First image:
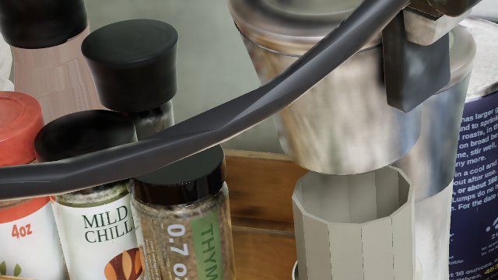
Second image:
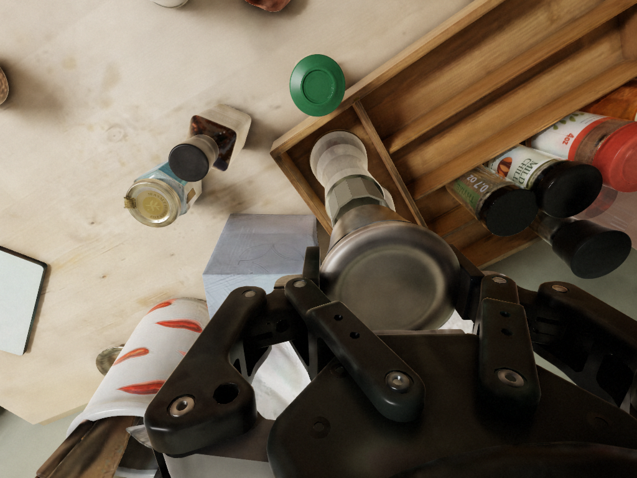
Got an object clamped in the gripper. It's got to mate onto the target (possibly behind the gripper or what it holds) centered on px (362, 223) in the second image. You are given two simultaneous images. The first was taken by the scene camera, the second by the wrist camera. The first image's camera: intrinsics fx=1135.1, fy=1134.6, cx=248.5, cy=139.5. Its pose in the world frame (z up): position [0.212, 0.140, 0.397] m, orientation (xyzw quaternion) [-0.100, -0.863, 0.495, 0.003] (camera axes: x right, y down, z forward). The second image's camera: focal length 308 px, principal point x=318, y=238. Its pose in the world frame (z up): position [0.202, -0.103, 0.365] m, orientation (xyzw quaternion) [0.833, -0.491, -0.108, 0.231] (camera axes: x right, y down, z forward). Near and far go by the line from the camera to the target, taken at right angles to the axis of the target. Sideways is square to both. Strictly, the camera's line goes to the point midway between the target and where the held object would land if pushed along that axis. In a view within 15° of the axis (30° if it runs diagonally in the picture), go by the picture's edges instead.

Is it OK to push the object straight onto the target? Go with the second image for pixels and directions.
No. Swing the object's tail end 8° to the far side, pivoting on its leading end. Then slide it straight on.
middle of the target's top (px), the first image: x=353, y=190
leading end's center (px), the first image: x=350, y=130
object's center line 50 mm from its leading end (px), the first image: x=332, y=5
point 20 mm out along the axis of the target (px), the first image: x=350, y=142
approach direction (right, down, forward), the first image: [0.09, 0.86, 0.51]
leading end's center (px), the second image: x=369, y=241
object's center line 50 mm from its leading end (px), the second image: x=384, y=280
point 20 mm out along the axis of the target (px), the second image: x=368, y=237
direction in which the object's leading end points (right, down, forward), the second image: [0.00, -0.37, 0.93]
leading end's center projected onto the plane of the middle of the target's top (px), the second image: x=362, y=223
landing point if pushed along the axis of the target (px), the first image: x=353, y=191
